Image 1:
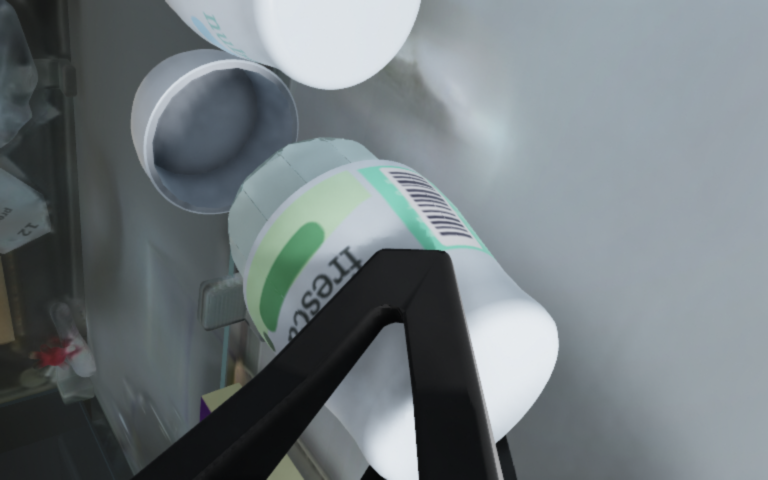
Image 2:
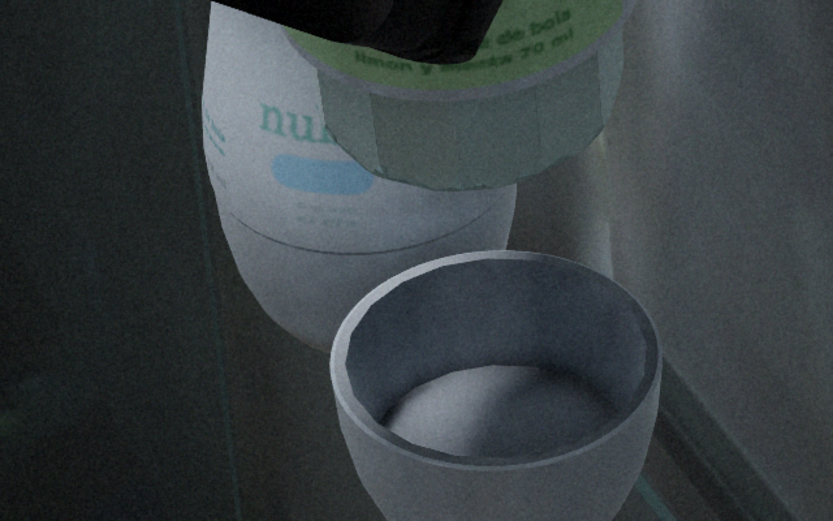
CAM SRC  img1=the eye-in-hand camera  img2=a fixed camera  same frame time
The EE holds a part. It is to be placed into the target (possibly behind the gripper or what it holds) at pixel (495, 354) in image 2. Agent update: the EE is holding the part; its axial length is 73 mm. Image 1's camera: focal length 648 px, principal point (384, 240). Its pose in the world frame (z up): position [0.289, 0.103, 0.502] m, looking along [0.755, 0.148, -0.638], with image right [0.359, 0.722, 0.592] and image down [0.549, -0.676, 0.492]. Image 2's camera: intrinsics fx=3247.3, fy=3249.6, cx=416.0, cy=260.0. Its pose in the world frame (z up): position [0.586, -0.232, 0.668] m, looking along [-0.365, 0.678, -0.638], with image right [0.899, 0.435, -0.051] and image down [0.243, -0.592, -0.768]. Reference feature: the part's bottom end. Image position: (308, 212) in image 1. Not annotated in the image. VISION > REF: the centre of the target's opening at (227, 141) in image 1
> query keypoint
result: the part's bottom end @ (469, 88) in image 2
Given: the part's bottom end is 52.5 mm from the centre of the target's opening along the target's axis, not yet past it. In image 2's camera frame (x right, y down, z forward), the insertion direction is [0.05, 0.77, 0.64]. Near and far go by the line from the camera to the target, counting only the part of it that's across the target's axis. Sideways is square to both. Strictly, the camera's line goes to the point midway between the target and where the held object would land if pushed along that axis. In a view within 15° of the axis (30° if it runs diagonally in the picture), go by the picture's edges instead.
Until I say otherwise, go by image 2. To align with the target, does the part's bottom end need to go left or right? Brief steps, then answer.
Leading end at (469, 88), target at (495, 354)
Gap along the axis ≈ 52.5 mm
Pushed straight in, it lands at (482, 350)
Its miss has a component of 13.2 px left
Scale that way ≈ 6.23 px/mm
Offset = 13.2 / 6.23 = 2.1 mm
Final answer: Right
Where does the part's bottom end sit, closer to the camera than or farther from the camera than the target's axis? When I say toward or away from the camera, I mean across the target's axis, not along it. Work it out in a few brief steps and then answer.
Image 2: leading end at (469, 88), target at (495, 354)
Image 1: leading end at (308, 212), target at (227, 141)
Let g be the gap along the axis, d the offset away from image 2's camera, and s the offset to the right in image 2
s ≈ -2.1 mm
In image 2 it looks 40.2 mm out along the axis: 0.75 g + 0.66 d = 40.2
In image 1 it looks -0.5 mm across the axis (down is positive): -0.94 d - 0.33 s = -0.5
Solving: g = 52.5 mm, d = 1.3 mm
Final answer: Farther
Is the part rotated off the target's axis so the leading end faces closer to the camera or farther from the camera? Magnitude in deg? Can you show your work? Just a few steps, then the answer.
If it were straight, the part would be seen about 53° from end-on
It's seen about 49° from end-on
Its rear end leans 53 - 49 = 4° closer to the camera, so its leading end points farther from the camera
Final answer: Farther, 4 degrees
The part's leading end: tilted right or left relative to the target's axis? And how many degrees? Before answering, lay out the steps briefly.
Leading end at (469, 88)
10 mm back along its center line: (463, 37)
If it were straight, that would be at (466, 34)
The difference has a component of 2.9 px left
At about 6.74 px/mm, that's 2.9 / 6.74 = 0.4 mm
Its rear end leans asin(0.4 / 10) = 2° that way, so its leading end points right
Final answer: Right, 2 degrees
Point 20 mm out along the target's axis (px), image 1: (256, 167)
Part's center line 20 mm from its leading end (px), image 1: (344, 254)
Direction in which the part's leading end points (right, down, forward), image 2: [0.09, 0.72, 0.69]
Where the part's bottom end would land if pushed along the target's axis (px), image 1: (223, 136)
